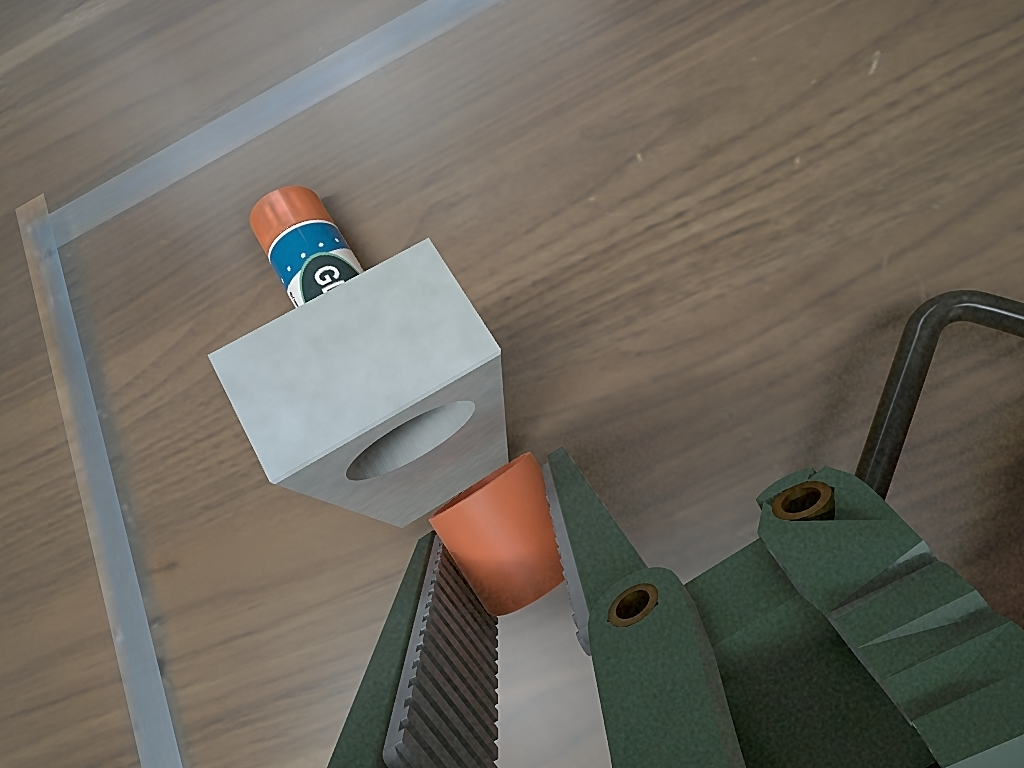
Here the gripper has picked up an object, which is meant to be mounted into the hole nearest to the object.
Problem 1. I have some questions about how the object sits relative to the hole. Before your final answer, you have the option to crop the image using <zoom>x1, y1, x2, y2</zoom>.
<zoom>290, 340, 580, 630</zoom>
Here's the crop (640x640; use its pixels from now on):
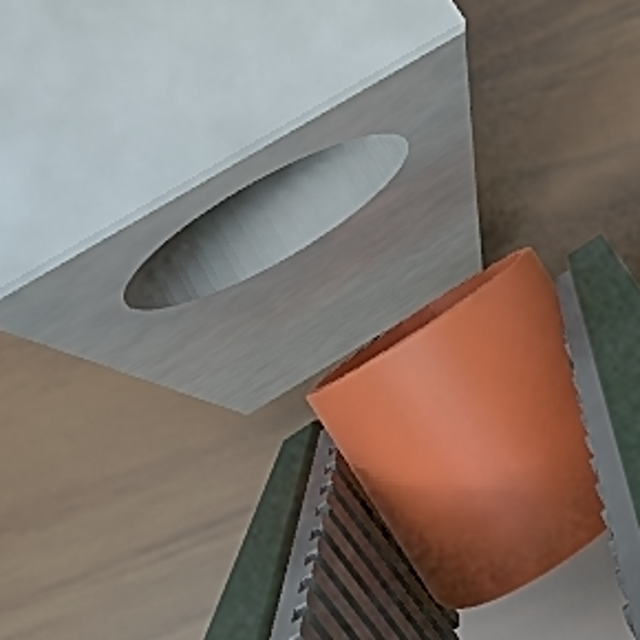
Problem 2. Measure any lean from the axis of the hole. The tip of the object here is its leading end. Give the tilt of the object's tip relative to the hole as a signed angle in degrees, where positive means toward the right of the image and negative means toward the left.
-2°
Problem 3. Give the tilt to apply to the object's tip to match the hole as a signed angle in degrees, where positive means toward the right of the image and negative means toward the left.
+2°
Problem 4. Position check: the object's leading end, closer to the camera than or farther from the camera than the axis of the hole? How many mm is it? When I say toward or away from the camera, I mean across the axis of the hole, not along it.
21.1 mm farther
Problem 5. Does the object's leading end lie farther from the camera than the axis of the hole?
yes
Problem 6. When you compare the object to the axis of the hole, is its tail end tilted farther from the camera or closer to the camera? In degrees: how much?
12° farther
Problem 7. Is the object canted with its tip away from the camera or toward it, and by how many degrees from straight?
Tip toward the camera, 12°
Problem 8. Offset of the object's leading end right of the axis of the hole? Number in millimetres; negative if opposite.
7.4
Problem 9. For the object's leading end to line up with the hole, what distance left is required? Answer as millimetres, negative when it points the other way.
7.4
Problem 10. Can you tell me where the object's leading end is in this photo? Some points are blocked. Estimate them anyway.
(418, 319)
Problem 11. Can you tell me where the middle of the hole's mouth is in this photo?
(271, 224)
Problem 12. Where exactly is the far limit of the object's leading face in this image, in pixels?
(411, 314)
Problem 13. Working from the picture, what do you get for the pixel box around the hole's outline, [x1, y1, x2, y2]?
[123, 134, 408, 310]
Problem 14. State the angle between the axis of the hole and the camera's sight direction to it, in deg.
75
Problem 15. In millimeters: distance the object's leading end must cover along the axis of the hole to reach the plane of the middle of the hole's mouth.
10.9 mm
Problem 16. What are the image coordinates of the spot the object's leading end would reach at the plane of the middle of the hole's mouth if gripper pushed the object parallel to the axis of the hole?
(365, 229)
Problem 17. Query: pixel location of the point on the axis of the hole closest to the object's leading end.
(332, 330)
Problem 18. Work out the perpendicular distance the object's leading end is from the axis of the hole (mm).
22.4
